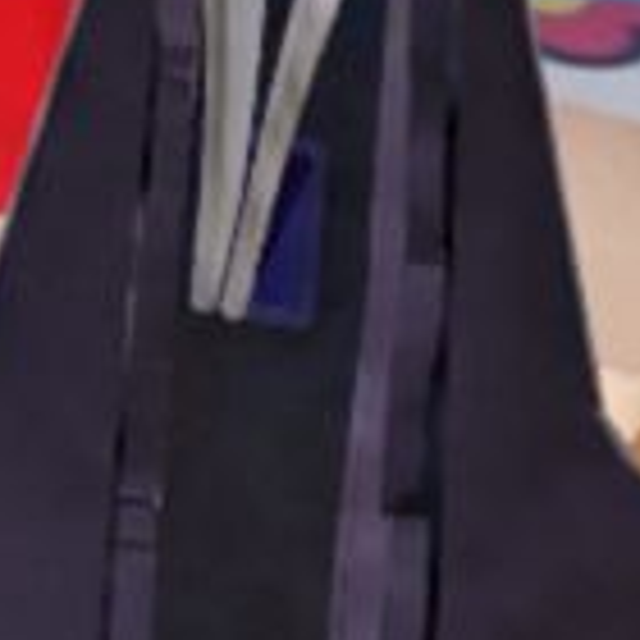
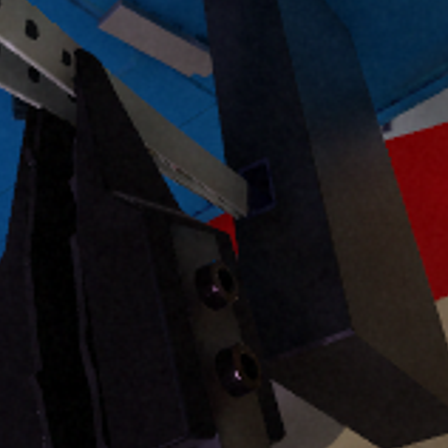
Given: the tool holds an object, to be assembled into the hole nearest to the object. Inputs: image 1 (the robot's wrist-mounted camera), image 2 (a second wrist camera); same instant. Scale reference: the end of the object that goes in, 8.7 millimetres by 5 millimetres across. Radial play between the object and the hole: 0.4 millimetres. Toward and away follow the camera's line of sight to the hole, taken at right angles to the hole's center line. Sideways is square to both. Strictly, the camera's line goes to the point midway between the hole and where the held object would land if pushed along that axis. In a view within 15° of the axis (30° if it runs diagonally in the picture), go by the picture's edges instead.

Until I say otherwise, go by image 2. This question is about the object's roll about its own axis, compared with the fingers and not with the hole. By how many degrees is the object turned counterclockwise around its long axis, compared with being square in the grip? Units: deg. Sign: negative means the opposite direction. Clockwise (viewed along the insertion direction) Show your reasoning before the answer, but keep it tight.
Across its leading end, its midline runs from [241, 181] to [241, 217]
Square in the fingers, that would run from [238, 182] to [243, 216]
So it's rolled about 8° clockwise
Answer: -8
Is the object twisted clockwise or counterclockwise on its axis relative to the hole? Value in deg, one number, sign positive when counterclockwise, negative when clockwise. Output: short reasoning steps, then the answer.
Across its leading end, its midline runs from [241, 181] to [241, 217]
Matched to the hole, that would run from [239, 182] to [243, 216]
So it's rolled about 7° clockwise
Answer: -7
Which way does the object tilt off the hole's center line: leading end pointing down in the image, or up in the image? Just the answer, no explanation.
up
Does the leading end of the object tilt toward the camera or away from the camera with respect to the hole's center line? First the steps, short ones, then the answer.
If it were straight, the object would be seen about 42° from end-on
It's seen about 47° from end-on
Its back end leans 47 - 42 = 5° away from the camera, so its leading end points toward the camera
Answer: toward
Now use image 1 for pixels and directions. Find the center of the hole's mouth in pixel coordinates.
[258, 224]
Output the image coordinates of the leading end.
[230, 252]
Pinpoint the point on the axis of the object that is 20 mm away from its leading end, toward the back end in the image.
[264, 66]
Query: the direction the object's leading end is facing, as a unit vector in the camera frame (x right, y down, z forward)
[-0.04, 0.49, 0.87]
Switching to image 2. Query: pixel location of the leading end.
[241, 199]
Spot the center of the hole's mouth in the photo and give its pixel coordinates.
[256, 187]
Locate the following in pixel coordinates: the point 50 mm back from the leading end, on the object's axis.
[47, 66]
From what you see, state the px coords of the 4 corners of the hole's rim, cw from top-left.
[241, 173], [265, 161], [273, 203], [247, 214]
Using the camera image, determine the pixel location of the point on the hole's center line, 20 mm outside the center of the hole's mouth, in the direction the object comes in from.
[199, 137]
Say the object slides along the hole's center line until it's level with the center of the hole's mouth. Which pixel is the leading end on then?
[250, 207]
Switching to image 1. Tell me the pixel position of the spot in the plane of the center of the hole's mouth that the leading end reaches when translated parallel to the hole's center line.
[219, 277]
